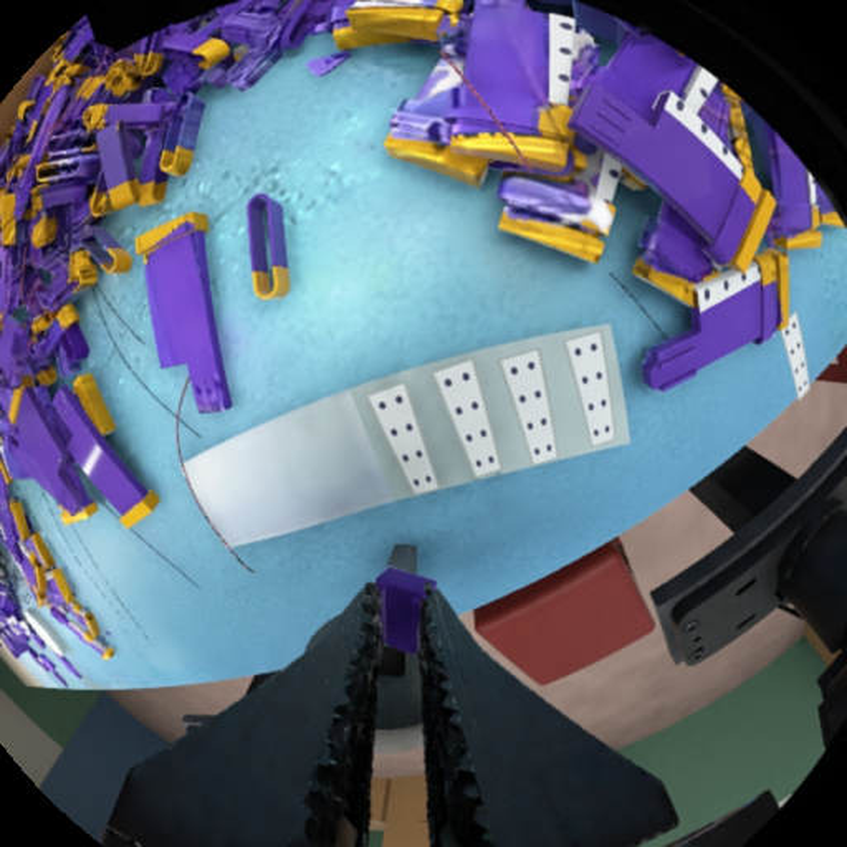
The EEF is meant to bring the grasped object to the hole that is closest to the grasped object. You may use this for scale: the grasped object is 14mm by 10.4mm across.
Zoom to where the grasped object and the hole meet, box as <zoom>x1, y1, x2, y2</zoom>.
<zoom>310, 530, 490, 710</zoom>
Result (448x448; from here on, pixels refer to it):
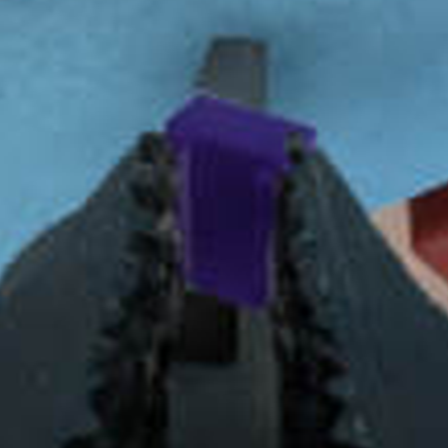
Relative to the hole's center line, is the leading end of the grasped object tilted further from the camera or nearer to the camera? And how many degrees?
5 deg nearer
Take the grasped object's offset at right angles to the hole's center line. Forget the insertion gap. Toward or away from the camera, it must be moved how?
Away from the camera
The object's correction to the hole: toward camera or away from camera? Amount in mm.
Away from camera, 3 mm.
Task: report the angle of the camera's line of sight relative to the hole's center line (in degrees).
34
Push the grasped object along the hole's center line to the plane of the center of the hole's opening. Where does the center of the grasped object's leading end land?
(237, 341)
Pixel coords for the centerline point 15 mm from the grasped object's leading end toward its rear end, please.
(239, 189)
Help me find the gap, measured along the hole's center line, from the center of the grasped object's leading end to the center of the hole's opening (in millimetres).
13
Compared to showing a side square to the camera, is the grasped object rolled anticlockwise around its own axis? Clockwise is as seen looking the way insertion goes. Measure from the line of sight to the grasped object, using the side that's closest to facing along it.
no
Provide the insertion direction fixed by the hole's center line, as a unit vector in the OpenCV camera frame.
[-0.04, 0.95, 0.32]
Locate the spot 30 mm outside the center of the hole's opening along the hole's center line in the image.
(174, 166)
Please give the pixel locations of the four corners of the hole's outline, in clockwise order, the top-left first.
(133, 284), (248, 297), (238, 368), (115, 352)
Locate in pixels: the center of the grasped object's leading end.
(238, 283)
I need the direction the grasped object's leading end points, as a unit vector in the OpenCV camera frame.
[-0.04, 0.97, 0.23]
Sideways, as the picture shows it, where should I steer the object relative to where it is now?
Further left
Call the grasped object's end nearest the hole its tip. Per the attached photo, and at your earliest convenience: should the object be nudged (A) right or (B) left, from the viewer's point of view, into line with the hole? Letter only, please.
B
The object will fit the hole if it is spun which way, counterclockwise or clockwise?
counterclockwise
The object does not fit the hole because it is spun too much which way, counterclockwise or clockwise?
clockwise
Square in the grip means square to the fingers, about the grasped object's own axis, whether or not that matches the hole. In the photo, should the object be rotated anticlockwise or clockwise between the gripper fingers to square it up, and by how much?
It should be rotated 27° anticlockwise between the fingers.
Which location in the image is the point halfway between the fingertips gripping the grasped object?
(227, 176)
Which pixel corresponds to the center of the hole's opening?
(183, 325)
